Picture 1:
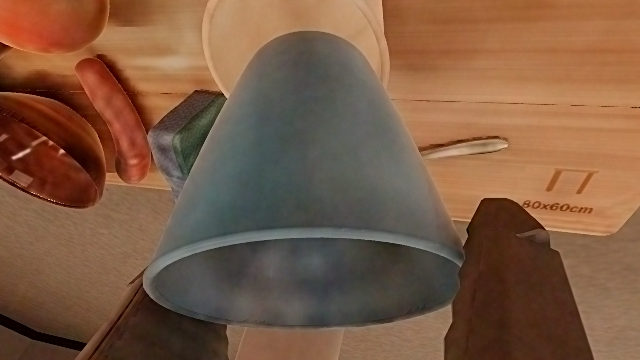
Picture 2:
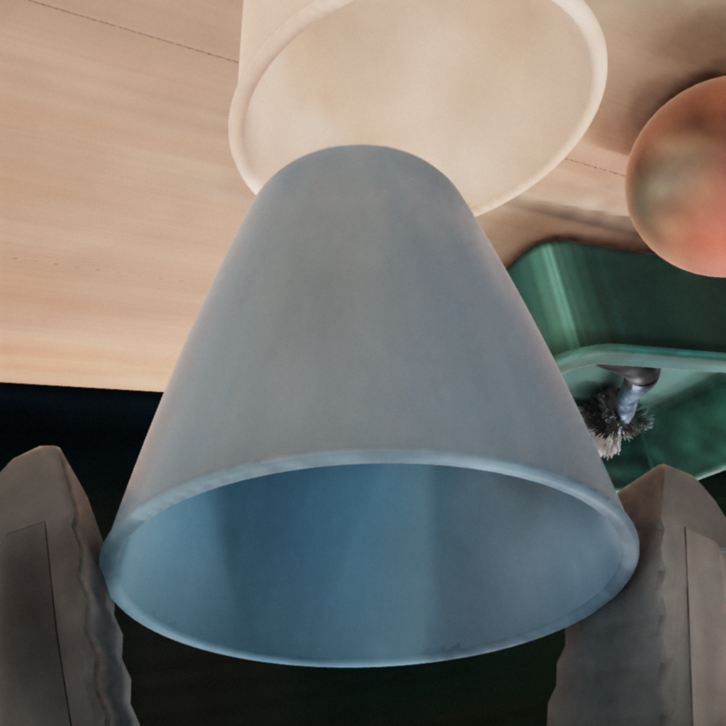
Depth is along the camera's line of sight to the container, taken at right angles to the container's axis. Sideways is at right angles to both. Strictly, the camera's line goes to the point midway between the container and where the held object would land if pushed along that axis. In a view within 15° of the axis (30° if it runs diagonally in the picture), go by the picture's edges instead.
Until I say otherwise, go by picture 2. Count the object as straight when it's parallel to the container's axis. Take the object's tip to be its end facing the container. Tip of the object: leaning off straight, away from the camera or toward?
Away

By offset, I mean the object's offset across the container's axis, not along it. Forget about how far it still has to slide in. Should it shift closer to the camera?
No

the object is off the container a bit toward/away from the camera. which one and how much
toward, 3.1 mm

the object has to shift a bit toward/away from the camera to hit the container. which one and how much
away, 3.1 mm

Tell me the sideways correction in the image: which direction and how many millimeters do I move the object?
Right, 18.0 mm

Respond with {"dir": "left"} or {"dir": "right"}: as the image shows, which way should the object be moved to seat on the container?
{"dir": "right"}

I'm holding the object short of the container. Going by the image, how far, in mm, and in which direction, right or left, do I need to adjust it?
18.0 mm, right

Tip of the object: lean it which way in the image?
Left

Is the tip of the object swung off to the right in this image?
Yes.

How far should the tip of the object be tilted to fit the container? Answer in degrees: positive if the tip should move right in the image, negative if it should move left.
-4°
